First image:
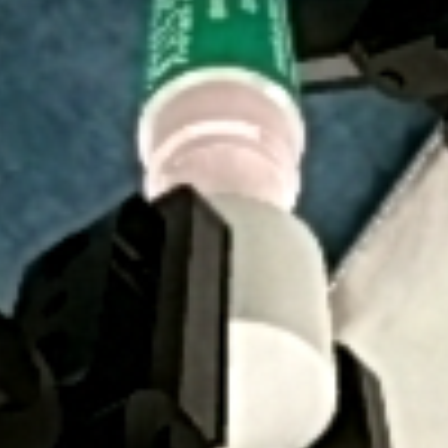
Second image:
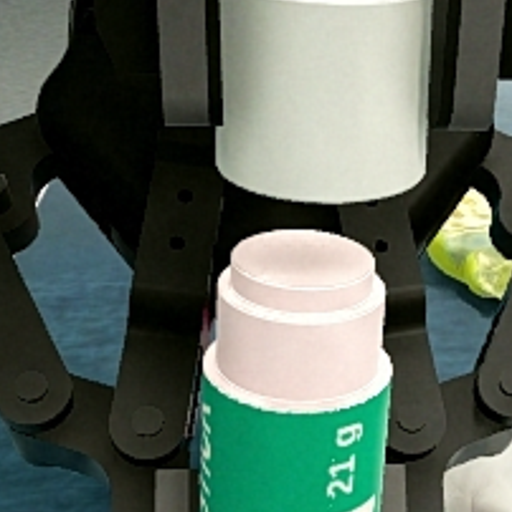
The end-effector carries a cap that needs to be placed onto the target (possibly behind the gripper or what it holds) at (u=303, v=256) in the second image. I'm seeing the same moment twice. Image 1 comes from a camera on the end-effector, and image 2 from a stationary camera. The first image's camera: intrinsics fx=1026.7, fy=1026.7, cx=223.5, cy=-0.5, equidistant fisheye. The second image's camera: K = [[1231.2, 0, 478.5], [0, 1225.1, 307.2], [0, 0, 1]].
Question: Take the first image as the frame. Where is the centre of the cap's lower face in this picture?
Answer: [224, 273]
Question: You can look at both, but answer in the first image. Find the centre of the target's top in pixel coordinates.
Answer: [222, 203]
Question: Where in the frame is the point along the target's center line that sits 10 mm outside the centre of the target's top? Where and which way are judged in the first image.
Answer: [223, 246]
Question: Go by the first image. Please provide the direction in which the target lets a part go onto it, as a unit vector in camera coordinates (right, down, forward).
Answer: [-0.01, -0.42, 0.91]
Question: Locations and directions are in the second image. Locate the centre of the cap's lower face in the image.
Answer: [321, 166]
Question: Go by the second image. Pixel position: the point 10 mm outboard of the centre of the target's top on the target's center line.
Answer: [306, 185]
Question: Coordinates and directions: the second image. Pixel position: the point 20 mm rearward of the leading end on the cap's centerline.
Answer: [325, 9]
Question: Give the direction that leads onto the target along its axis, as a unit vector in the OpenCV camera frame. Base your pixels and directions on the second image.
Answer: [-0.10, 0.89, 0.44]
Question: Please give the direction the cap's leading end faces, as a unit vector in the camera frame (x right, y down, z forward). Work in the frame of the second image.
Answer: [-0.08, 0.90, 0.44]
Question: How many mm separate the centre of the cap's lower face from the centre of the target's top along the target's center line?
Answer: 13 mm
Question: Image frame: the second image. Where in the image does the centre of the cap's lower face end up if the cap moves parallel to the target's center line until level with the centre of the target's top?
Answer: [317, 260]
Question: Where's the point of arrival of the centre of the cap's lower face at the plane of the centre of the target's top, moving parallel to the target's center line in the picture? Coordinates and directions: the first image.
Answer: [223, 214]
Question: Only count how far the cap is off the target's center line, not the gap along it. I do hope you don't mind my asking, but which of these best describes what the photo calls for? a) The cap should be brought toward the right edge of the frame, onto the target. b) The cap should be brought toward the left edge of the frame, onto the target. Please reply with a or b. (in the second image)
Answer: b
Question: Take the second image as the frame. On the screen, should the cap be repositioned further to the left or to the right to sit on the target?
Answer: It should be repositioned further to the left.
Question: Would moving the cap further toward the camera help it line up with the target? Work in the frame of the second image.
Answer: No
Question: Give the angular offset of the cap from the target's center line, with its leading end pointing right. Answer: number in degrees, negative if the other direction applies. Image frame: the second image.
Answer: 1
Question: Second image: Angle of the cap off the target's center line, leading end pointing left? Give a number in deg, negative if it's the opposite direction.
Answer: -1
